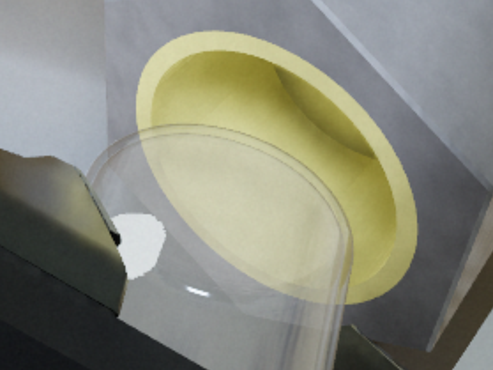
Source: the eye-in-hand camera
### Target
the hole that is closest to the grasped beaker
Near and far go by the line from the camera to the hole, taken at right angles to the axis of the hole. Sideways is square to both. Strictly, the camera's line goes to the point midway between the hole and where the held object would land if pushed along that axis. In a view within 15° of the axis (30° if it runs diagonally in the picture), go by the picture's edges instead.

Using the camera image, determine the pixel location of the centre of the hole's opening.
[264, 176]
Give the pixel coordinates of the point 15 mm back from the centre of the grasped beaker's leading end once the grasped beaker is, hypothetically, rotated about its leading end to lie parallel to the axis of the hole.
[159, 273]
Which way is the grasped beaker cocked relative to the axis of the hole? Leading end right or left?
left
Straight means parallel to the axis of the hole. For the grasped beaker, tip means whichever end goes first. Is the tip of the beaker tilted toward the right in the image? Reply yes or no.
no
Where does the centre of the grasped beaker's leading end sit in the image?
[220, 210]
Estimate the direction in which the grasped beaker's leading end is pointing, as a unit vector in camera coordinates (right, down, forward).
[0.27, -0.68, 0.68]
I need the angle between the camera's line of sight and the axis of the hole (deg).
52
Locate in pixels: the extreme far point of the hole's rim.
[209, 233]
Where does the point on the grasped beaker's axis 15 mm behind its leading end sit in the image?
[193, 291]
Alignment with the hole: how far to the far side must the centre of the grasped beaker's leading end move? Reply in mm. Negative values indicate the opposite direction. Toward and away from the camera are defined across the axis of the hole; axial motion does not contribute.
-3.8
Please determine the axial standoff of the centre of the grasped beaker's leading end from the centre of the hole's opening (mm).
7.5
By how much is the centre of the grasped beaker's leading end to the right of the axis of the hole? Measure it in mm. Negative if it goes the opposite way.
-1.3
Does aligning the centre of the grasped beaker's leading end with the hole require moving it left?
no
